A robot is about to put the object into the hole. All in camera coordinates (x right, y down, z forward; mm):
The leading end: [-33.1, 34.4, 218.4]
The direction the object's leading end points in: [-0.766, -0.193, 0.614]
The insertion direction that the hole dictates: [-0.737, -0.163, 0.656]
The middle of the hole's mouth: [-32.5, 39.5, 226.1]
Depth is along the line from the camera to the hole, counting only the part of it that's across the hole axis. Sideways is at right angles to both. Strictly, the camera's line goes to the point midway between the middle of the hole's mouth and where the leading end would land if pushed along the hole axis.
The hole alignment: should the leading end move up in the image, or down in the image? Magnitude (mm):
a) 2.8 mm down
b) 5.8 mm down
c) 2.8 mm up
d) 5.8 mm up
a

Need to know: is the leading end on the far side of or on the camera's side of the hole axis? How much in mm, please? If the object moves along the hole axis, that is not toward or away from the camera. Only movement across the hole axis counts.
camera's side, 8.0 mm

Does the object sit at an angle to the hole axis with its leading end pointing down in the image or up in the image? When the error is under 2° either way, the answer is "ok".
ok

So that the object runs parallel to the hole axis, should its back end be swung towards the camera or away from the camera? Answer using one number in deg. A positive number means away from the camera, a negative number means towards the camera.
-3
